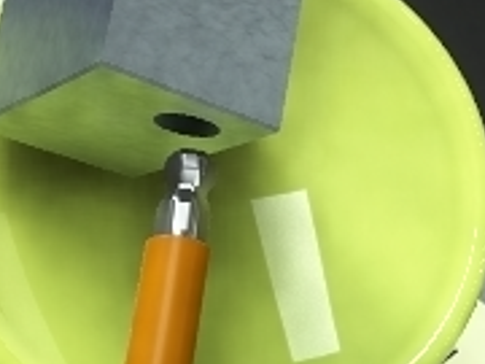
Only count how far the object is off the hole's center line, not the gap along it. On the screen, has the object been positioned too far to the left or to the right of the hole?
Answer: It has been positioned too far to the right.

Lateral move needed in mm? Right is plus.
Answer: -1 mm

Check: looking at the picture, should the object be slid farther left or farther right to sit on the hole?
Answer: Farther left

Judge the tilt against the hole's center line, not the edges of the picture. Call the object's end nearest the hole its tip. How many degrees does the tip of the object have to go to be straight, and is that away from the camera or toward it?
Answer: 5°, toward the camera
